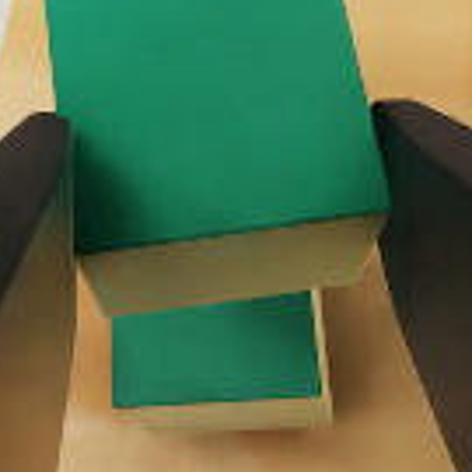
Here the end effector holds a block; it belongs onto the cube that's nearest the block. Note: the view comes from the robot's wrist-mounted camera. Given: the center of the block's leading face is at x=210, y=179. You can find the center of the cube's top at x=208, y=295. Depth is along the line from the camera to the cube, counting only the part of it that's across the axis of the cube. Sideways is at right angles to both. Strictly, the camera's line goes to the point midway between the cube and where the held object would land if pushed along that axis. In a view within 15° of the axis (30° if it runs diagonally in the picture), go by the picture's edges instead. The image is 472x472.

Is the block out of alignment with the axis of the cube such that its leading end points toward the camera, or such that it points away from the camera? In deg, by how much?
5 deg away
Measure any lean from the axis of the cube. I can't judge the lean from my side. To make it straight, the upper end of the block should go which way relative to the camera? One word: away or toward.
away
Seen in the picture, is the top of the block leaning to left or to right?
right
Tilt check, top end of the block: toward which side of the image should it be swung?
Left
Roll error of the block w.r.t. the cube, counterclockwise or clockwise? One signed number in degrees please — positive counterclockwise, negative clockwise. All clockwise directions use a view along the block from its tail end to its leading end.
6
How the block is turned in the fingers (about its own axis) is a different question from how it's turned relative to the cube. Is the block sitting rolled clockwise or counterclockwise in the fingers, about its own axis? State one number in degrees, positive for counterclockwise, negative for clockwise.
5
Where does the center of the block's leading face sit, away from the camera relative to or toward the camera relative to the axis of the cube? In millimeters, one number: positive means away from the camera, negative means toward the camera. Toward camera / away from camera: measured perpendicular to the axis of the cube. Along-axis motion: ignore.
2.7
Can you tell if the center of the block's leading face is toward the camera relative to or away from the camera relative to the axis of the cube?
Away
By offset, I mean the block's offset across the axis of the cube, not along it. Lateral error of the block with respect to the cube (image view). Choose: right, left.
Right
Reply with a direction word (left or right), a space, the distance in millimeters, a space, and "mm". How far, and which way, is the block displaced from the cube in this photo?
right 7.3 mm
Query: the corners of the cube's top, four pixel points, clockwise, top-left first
x=106, y=206, x=302, y=188, x=322, y=397, x=109, y=408
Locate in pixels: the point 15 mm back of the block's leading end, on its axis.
x=208, y=135
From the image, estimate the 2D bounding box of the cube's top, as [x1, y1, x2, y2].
[106, 188, 322, 408]
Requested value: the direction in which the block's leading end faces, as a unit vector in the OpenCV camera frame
[0.09, 0.43, 0.90]
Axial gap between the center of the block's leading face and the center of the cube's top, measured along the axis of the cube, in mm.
33.0 mm
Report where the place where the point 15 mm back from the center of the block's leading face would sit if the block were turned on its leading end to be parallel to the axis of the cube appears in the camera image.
x=189, y=133
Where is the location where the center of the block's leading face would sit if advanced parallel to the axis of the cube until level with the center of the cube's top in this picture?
x=244, y=255
